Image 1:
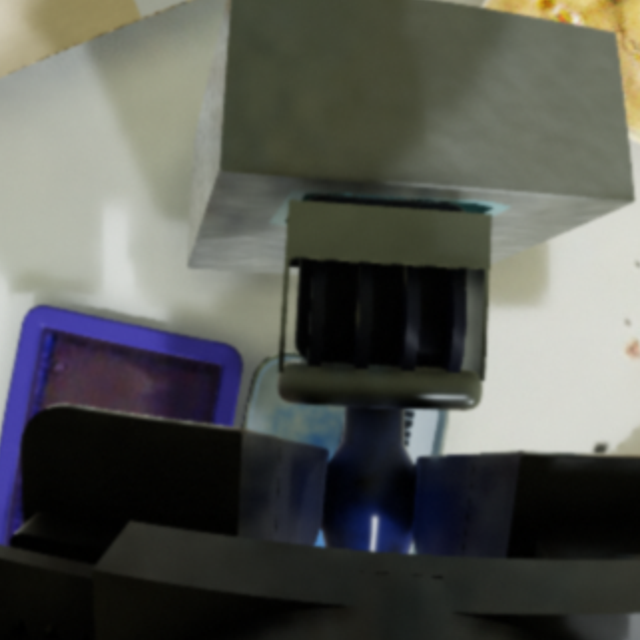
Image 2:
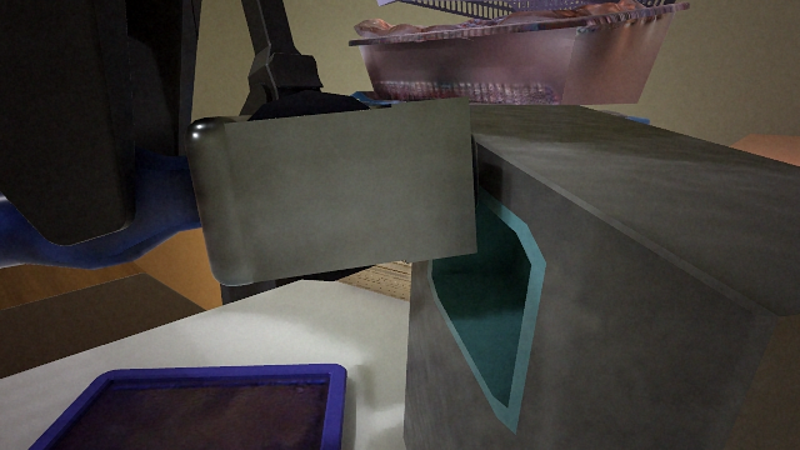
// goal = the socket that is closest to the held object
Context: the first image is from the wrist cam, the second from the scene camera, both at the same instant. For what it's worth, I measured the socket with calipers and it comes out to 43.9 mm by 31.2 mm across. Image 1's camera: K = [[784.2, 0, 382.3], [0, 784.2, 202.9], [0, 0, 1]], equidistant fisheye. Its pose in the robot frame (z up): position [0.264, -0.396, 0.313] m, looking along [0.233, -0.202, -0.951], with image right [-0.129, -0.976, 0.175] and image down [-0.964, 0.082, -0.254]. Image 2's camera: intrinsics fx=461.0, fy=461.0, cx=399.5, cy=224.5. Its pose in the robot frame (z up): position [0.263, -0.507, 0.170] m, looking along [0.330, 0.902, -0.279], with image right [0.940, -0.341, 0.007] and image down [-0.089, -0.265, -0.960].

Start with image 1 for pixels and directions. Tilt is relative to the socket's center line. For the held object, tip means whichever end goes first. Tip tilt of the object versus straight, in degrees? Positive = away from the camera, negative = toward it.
-5°
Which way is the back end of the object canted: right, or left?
It's canted left.
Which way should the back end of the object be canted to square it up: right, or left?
It should be canted right.
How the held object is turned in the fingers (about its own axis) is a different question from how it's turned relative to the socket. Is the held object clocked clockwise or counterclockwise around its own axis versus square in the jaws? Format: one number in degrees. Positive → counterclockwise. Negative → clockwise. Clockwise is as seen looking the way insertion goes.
-6
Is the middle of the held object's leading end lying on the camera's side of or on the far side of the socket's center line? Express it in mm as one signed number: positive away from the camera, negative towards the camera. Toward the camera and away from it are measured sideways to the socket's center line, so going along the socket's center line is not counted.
-21.3
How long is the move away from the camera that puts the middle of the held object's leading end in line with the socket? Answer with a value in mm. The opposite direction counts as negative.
21.3
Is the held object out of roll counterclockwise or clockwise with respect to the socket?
counterclockwise
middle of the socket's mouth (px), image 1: (385,215)
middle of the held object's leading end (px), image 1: (385,201)
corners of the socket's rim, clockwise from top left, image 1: (308,191), (498,205), (447,234), (282,224)
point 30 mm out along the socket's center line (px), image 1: (387,342)
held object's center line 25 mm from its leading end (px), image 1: (379,321)
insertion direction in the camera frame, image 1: [-0.01, -0.97, 0.26]
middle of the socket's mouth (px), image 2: (467,272)
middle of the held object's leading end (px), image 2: (453,161)
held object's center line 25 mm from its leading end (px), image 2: (319,177)
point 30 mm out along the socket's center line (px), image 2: (310,285)
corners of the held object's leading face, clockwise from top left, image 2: (430,122), (481,125), (485,216), (434,185)
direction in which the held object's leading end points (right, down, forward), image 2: [0.98, -0.13, 0.15]
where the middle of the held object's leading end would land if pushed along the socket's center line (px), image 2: (465,161)
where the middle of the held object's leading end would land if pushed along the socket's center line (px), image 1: (385,190)
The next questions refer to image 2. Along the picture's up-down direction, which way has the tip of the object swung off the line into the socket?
Upward
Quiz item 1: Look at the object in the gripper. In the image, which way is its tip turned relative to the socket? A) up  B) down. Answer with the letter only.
A
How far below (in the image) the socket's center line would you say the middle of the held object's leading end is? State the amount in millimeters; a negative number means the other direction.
-21.2
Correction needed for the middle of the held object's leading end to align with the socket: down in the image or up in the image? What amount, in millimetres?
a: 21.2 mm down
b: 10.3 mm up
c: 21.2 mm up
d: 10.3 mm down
a
